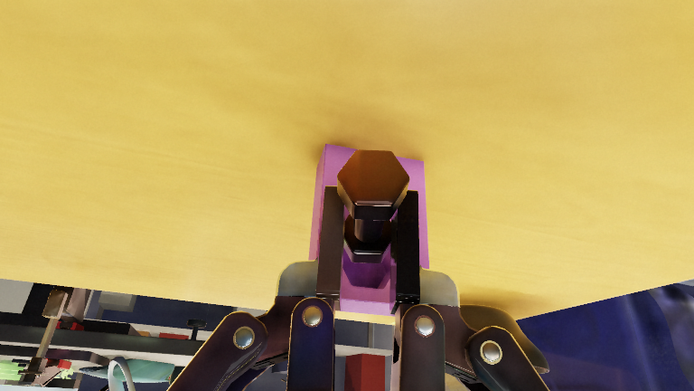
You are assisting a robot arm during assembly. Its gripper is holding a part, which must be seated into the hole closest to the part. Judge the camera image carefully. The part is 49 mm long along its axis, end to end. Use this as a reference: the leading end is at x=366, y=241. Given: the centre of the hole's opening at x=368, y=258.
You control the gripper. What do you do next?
Swing the part's tail end 14° right and 3° toward the bottom of the picture, pivoting on its leading end. Shift the part 5 mm right and 2 mm toward the bottom of the picture. Then slide it straight in.
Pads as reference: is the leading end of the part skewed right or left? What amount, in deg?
1° right
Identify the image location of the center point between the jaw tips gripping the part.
x=370, y=200
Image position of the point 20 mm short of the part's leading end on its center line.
x=369, y=219
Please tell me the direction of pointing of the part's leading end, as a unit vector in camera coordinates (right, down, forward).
[0.00, 0.49, 0.87]
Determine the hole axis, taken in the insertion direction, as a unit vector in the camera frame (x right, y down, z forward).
[-0.25, 0.43, 0.87]
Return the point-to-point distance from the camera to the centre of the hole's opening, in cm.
17.4 cm
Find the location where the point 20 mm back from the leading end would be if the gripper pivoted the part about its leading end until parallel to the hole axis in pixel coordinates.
x=383, y=222
